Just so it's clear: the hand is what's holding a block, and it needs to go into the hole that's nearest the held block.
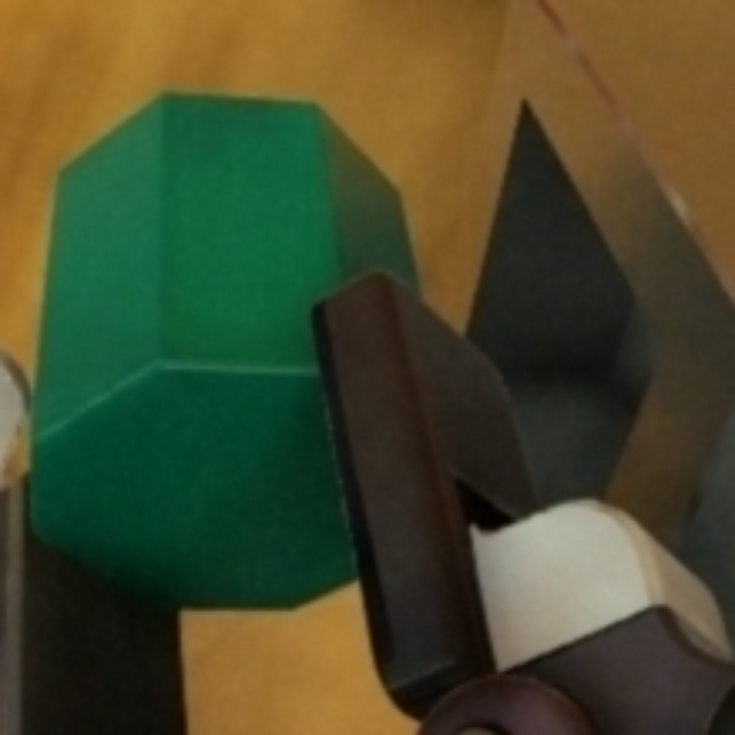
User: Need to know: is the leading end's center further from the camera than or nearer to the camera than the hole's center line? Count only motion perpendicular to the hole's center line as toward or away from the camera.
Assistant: Further
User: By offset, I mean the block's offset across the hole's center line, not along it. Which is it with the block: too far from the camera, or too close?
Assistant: Too far from the camera, 2.0 mm.
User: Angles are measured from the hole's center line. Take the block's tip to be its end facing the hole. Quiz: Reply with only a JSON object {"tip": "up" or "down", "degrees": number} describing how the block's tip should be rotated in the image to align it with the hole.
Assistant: {"tip": "up", "degrees": 3.0}
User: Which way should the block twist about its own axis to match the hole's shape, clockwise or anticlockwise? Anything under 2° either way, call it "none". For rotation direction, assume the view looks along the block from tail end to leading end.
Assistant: Anticlockwise
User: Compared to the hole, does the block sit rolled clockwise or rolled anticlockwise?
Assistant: Clockwise
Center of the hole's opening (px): [536, 367]
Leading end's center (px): [409, 362]
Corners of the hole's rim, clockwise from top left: [523, 93], [663, 348], [541, 646], [453, 378]
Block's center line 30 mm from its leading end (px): [115, 349]
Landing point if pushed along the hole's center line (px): [529, 360]
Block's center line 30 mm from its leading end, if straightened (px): [115, 365]
